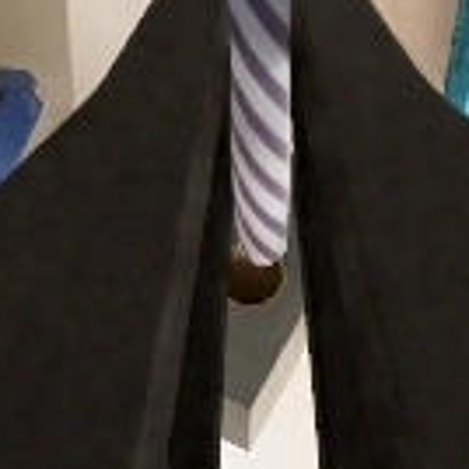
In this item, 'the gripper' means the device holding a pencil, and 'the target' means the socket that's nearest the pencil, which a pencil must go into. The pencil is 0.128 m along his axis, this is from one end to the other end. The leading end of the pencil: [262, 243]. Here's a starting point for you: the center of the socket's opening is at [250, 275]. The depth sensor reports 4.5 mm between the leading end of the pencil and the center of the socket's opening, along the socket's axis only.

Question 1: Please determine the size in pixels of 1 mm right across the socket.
6.5
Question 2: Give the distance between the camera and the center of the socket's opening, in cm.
18.6 cm
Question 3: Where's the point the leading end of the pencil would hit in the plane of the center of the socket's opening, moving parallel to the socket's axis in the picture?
[262, 252]
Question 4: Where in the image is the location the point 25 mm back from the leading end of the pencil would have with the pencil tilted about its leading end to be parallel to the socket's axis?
[265, 185]
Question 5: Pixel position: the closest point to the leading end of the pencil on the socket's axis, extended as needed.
[250, 266]
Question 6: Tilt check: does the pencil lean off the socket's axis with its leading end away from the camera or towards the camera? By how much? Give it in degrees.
1° towards
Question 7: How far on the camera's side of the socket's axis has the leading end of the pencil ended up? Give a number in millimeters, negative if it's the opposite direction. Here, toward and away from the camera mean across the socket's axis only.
-3.8
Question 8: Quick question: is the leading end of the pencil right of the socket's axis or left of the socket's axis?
right
